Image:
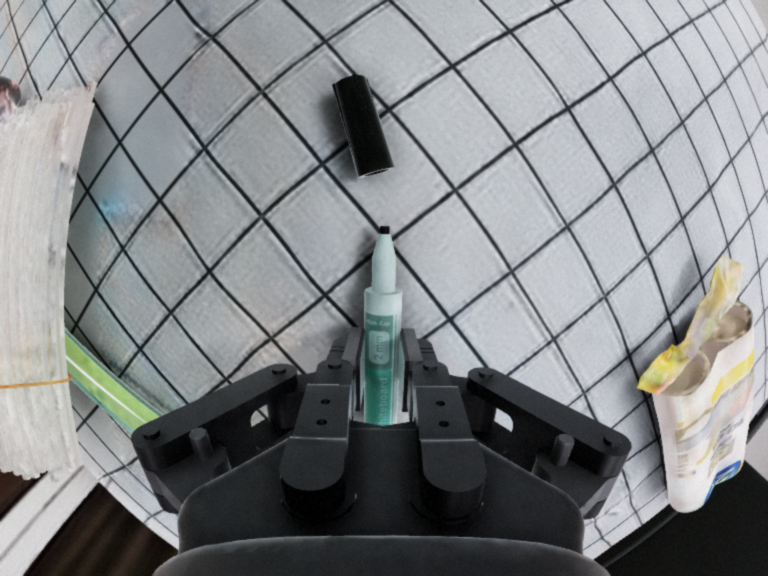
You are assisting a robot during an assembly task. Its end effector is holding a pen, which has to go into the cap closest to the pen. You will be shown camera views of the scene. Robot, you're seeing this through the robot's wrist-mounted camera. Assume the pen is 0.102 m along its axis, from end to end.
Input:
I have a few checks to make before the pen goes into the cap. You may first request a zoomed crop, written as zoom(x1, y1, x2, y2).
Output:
zoom(290, 100, 470, 280)
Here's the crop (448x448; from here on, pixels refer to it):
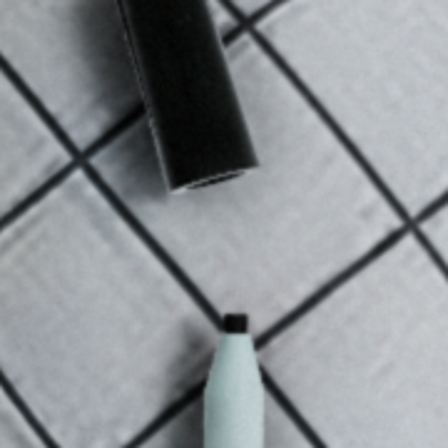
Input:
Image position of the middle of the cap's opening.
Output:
(215, 180)
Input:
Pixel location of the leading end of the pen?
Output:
(236, 314)
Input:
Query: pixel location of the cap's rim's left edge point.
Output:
(185, 189)
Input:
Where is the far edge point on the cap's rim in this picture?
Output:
(215, 183)
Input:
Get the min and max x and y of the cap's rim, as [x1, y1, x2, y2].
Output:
[185, 172, 245, 189]
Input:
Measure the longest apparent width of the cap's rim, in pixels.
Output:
62
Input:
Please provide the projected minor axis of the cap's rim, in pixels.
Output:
5
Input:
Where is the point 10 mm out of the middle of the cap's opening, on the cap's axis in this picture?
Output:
(231, 238)
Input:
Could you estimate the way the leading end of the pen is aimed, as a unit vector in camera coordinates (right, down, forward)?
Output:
[0.02, -0.97, -0.23]
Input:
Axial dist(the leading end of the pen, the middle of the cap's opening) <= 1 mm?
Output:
no
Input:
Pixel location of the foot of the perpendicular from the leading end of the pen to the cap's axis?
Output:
(251, 309)
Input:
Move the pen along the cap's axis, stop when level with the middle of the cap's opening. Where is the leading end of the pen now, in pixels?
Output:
(199, 185)
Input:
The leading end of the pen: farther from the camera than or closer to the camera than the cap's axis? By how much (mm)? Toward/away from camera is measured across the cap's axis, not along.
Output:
Hard to tell from this view: somewhere between 5.0 mm closer and 15.0 mm farther. A closer look or another angle would help.
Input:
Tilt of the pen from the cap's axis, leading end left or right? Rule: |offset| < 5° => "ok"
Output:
right
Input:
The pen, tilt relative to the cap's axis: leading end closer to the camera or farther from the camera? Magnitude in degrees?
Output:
0°
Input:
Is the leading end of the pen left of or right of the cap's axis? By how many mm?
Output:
2.7 mm left
